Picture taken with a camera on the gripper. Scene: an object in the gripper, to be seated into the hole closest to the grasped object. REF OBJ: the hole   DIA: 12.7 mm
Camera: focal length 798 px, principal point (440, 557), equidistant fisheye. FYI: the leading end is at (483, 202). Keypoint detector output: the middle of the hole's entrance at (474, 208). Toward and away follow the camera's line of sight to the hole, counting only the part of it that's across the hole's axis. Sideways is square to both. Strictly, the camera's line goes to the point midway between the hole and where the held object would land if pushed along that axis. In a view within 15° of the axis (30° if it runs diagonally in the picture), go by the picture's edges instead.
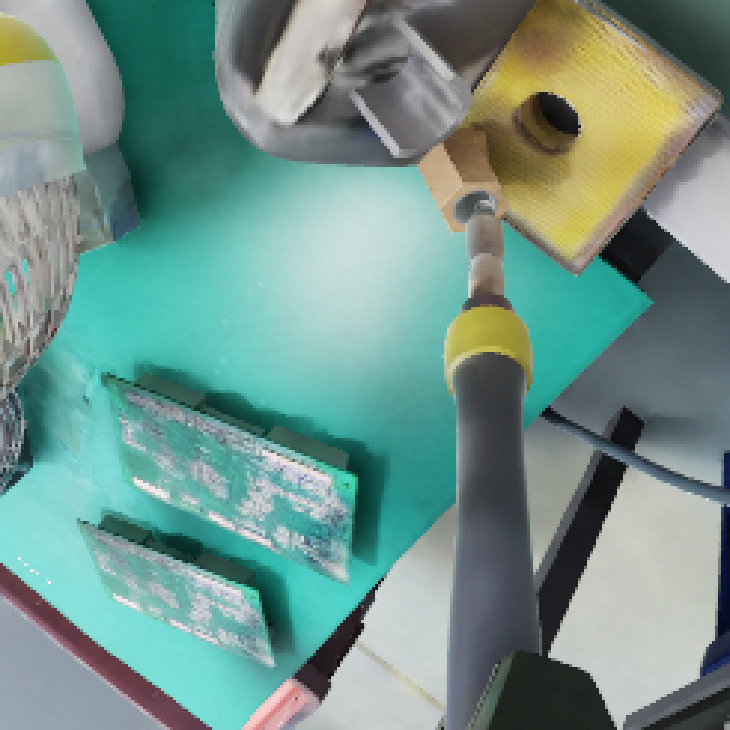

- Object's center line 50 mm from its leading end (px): (486, 293)
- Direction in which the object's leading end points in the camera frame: [0.03, -0.80, 0.61]
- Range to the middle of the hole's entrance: 24.7 cm
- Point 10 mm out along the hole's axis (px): (485, 228)
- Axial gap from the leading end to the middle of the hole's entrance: 1.1 mm
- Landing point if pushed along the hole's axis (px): (482, 200)
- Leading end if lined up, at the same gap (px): (476, 210)
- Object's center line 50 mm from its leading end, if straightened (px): (544, 317)

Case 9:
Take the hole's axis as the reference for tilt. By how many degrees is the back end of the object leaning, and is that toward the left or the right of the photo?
12°, toward the left.

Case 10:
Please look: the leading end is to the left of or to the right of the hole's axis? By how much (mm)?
Right, 3.0 mm

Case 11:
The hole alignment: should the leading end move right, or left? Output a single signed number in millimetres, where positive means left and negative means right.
3.0

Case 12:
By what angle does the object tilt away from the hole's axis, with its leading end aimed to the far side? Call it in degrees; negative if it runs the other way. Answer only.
17

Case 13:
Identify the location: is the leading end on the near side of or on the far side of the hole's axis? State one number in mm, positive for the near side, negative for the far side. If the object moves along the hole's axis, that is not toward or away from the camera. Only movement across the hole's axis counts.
1.5
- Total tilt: 21°
